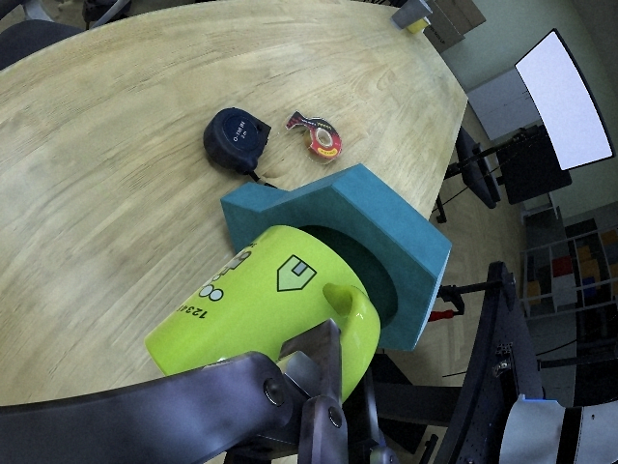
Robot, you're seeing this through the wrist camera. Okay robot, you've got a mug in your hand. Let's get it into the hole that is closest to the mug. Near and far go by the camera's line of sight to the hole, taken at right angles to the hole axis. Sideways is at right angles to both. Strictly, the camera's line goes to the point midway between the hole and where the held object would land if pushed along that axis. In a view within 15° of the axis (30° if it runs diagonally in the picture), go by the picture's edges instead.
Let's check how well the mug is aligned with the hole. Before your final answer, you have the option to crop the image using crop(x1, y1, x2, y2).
crop(170, 110, 470, 410)
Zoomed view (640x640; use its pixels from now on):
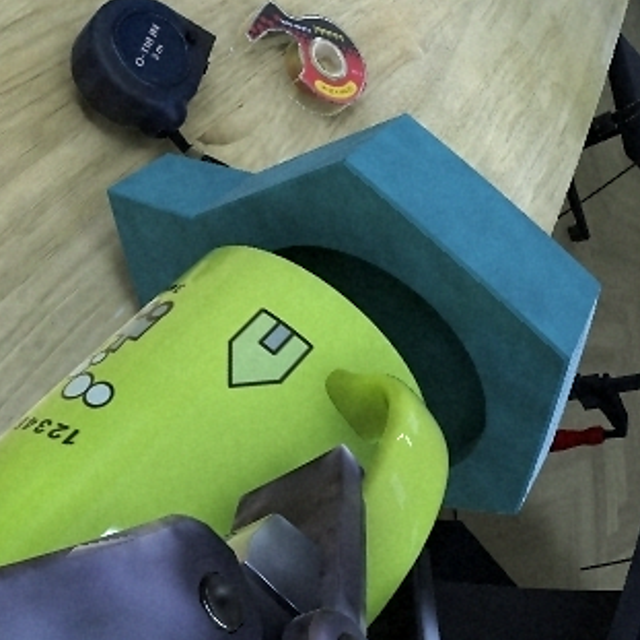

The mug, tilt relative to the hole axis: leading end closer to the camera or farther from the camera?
Closer

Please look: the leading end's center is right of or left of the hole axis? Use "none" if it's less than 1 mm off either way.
Left

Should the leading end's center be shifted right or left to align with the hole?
Right

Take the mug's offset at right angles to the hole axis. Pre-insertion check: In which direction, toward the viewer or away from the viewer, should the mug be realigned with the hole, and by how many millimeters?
Away from the viewer, 5.1 mm

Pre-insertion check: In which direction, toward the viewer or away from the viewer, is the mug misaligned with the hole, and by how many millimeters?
Toward the viewer, 5.1 mm
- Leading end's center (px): (305, 362)
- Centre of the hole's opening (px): (351, 371)
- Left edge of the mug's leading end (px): (199, 267)
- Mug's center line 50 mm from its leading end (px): (187, 488)
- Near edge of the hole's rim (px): (422, 297)
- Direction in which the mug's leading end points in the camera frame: [0.62, -0.59, 0.52]
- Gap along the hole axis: 12.1 mm
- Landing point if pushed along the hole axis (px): (328, 337)
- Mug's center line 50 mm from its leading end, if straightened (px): (189, 482)
